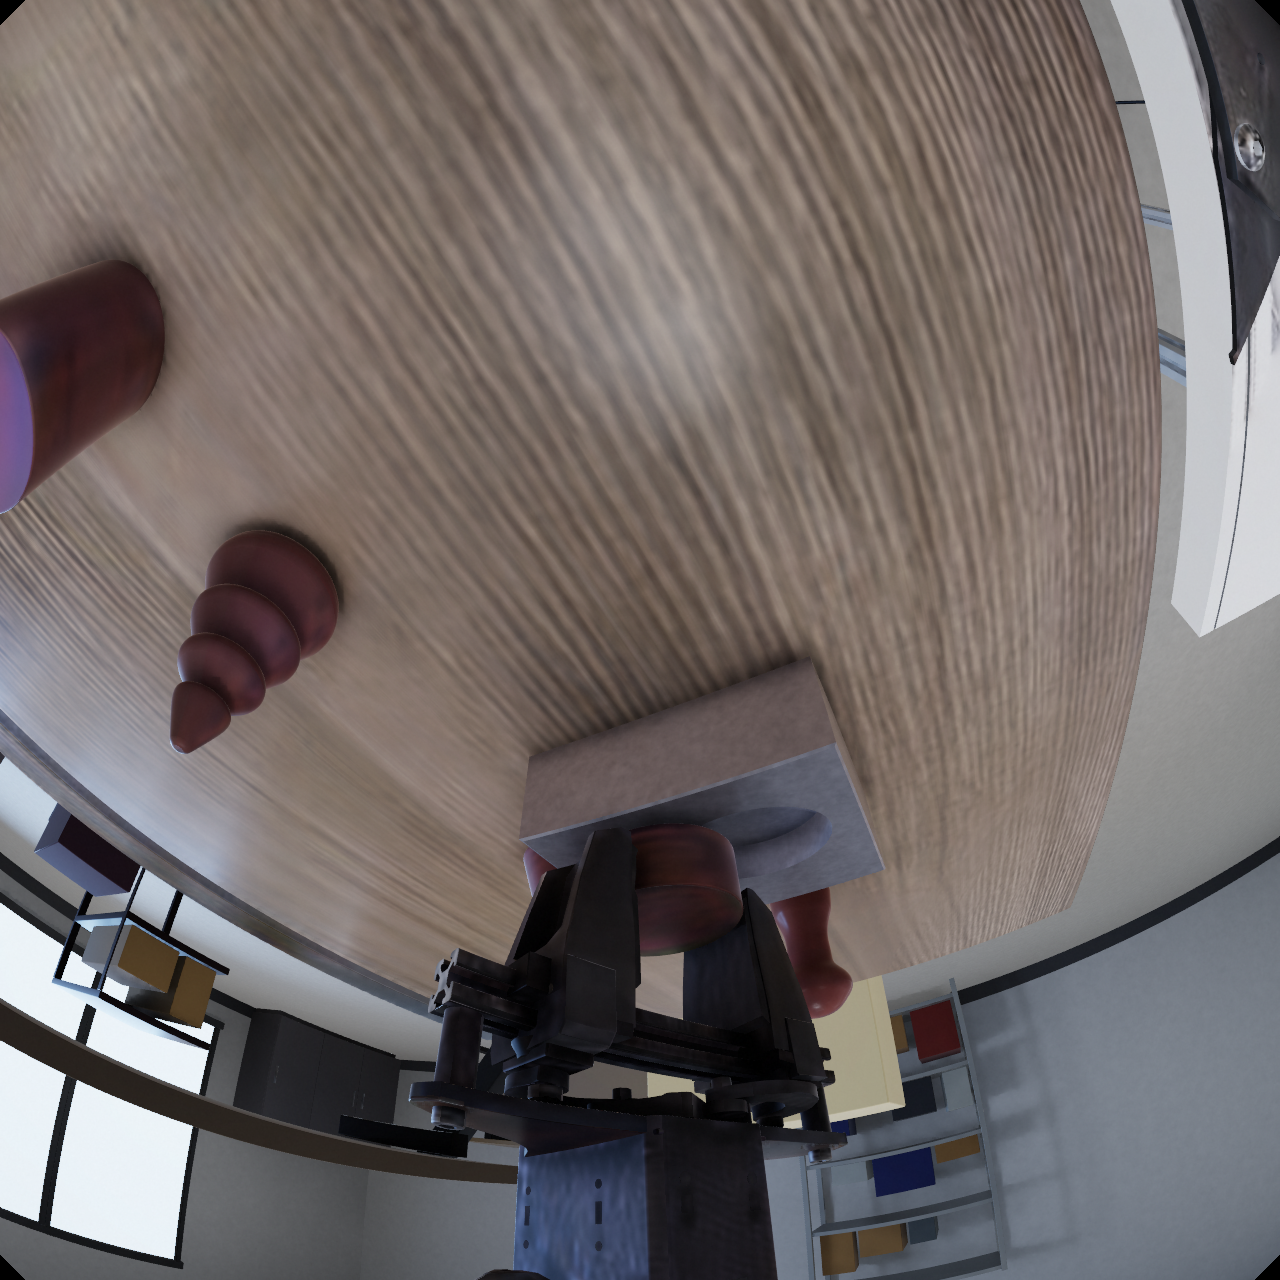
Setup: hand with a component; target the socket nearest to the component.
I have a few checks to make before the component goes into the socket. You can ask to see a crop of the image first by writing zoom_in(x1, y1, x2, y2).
zoom_in(180, 590, 810, 1220)
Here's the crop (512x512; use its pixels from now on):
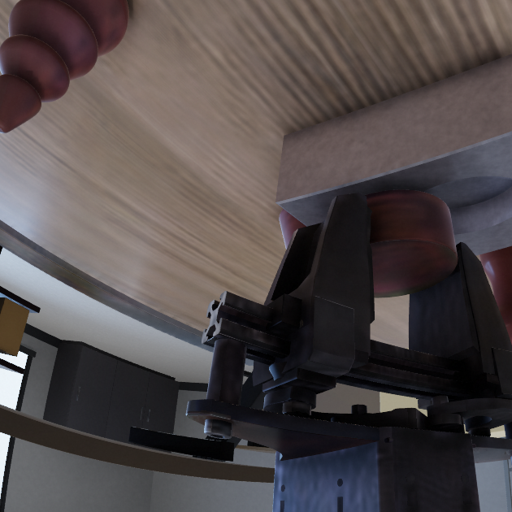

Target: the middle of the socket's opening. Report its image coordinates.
(464, 208)

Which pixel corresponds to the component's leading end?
(387, 223)

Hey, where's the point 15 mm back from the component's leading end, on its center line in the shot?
(389, 263)

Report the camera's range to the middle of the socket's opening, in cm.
16.4 cm

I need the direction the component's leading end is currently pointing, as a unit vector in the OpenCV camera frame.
[-0.02, -0.55, 0.84]

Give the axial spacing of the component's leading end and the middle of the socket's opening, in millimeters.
3.8 mm

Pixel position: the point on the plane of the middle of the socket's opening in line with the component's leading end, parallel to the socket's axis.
(386, 213)

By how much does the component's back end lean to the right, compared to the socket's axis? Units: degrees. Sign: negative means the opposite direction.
1.3

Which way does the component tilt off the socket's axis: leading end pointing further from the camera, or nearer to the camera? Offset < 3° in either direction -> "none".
Further

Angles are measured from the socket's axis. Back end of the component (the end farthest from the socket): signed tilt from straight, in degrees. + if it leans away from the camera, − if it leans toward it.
-7.8°

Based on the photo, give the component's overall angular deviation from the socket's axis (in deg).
7.9°
